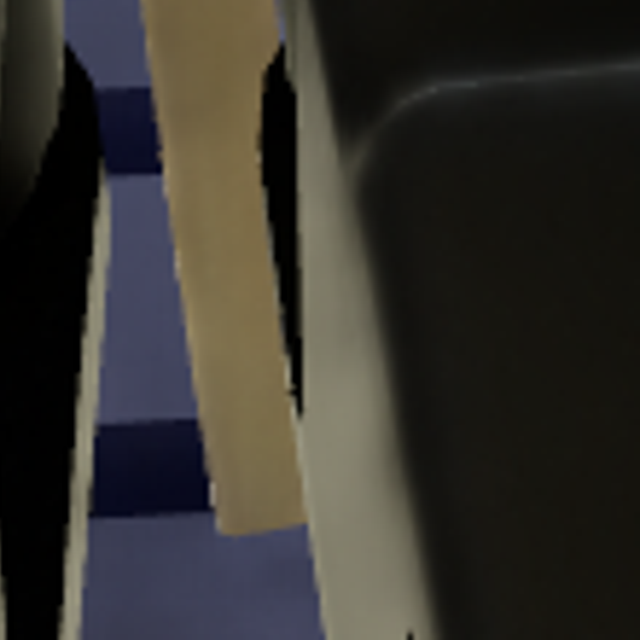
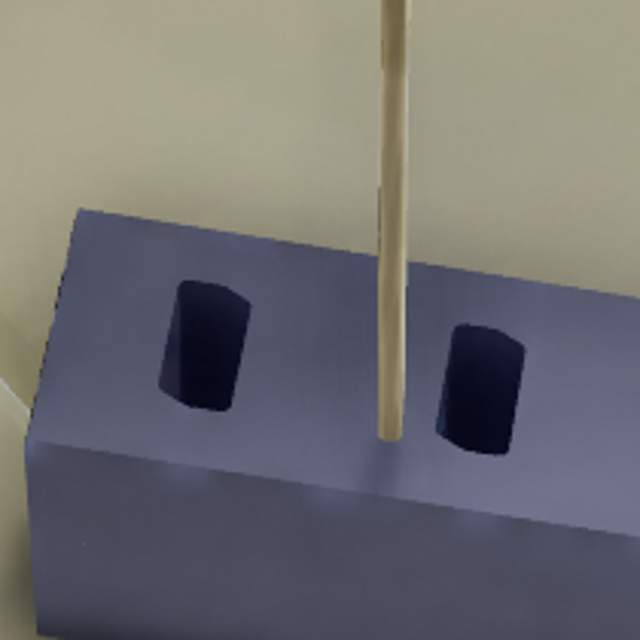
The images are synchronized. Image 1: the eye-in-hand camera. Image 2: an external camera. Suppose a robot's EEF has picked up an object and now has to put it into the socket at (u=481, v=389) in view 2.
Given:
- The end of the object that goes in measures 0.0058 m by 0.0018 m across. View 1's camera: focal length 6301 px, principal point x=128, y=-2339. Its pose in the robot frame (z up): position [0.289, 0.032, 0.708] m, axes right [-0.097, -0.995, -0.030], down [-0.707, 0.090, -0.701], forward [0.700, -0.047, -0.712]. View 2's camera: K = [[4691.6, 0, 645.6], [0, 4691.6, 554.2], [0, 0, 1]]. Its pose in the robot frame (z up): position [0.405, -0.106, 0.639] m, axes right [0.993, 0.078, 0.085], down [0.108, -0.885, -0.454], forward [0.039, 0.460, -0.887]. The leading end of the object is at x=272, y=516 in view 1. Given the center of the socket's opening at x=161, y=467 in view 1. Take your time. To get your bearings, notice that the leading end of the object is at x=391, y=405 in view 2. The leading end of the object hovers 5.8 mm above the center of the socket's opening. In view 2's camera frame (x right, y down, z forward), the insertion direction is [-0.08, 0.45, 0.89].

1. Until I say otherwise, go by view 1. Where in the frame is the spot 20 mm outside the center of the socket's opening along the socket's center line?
x=149, y=298

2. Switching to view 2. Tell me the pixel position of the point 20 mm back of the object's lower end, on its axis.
x=402, y=217

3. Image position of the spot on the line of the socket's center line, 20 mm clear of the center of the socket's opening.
x=500, y=212

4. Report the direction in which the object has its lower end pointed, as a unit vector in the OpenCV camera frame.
[-0.08, 0.47, 0.88]

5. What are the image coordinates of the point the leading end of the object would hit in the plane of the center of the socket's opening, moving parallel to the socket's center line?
x=388, y=453

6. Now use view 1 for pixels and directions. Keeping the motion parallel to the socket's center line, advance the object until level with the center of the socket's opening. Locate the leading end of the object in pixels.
x=274, y=562

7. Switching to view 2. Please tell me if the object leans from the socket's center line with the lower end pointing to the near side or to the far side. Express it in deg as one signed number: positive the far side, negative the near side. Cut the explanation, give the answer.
-1

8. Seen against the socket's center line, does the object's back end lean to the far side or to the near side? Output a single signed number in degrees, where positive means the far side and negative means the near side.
1

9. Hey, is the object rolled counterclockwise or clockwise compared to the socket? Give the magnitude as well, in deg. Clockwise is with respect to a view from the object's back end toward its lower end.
6 degrees counterclockwise

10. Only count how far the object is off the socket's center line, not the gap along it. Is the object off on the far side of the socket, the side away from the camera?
No

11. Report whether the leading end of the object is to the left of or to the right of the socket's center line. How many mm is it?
5 mm left

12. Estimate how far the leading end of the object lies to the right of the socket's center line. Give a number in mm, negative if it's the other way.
-5

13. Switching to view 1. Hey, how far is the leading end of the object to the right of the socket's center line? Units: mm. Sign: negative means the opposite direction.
5
